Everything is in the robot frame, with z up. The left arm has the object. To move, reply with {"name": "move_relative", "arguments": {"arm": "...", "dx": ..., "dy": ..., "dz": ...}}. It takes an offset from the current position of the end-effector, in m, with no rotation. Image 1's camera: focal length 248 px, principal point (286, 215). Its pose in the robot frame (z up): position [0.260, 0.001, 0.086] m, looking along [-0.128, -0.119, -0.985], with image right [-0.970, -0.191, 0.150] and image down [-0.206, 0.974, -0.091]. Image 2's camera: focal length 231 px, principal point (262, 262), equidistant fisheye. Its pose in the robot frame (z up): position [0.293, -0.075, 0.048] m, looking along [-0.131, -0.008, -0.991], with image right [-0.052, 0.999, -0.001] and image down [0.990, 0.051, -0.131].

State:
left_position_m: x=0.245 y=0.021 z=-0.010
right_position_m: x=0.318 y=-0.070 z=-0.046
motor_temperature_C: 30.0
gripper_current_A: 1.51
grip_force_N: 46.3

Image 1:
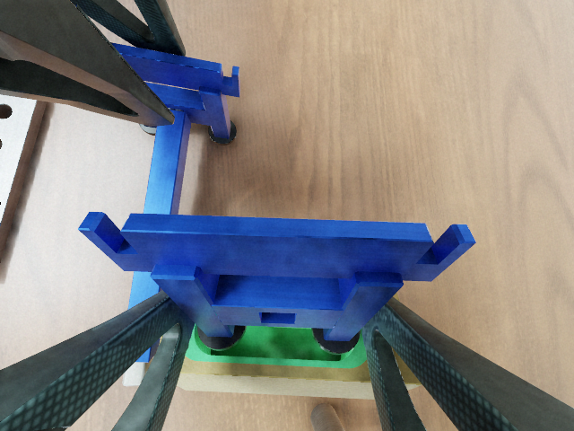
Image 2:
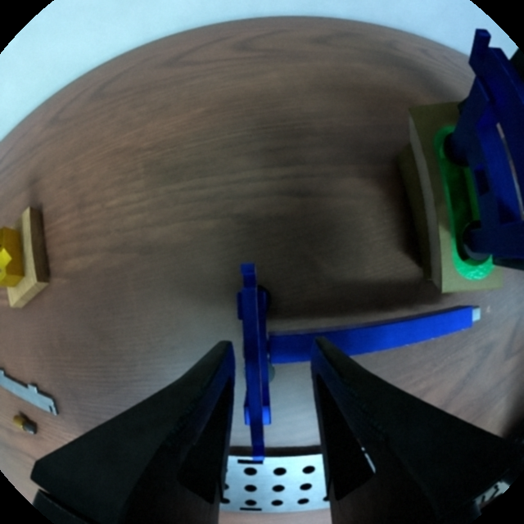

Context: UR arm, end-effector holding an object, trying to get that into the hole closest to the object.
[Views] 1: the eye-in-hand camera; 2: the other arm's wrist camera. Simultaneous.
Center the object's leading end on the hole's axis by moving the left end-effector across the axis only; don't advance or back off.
{"name": "move_relative", "arguments": {"arm": "left", "dx": 0.002, "dy": 0.000, "dz": 0.000}}
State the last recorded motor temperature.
30.0 C
